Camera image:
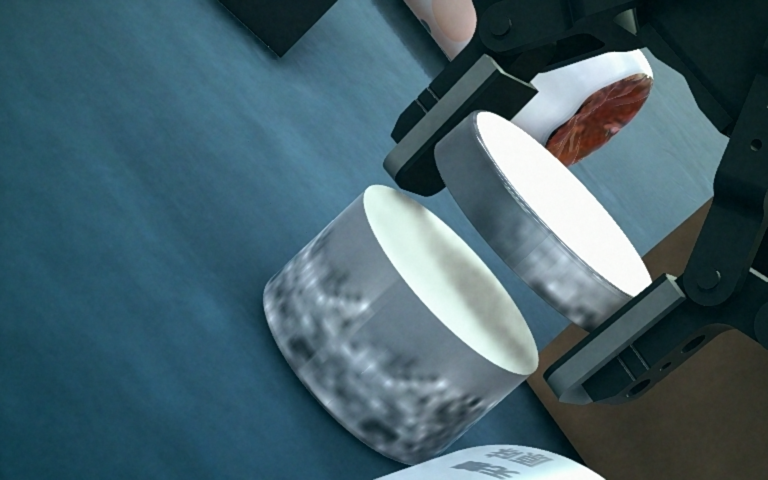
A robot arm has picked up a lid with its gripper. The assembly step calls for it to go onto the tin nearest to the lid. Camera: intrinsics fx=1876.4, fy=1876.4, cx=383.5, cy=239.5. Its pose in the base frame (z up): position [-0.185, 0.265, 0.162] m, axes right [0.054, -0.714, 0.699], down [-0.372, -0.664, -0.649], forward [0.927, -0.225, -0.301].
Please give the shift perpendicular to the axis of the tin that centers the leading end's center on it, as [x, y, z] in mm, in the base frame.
[-0.6, 5.4, 0.0]
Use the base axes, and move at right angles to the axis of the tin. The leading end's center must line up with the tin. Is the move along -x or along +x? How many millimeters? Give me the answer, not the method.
-x, 1 mm
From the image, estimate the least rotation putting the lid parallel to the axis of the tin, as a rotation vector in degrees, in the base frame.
[1, -1, 0]
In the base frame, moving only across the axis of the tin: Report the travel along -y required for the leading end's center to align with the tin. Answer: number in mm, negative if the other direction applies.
-5
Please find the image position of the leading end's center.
[527, 238]
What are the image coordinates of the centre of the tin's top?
[452, 277]
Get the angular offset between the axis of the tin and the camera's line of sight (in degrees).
73°
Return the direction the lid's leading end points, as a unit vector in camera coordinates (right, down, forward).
[-0.69, 0.66, 0.29]
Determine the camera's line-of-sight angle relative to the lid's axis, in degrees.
76°
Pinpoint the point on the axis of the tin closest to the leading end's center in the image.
[511, 224]
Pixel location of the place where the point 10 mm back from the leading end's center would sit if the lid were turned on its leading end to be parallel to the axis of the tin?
[559, 210]
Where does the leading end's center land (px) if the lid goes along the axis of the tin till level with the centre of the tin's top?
[468, 292]
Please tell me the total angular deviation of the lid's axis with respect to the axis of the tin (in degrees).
1°
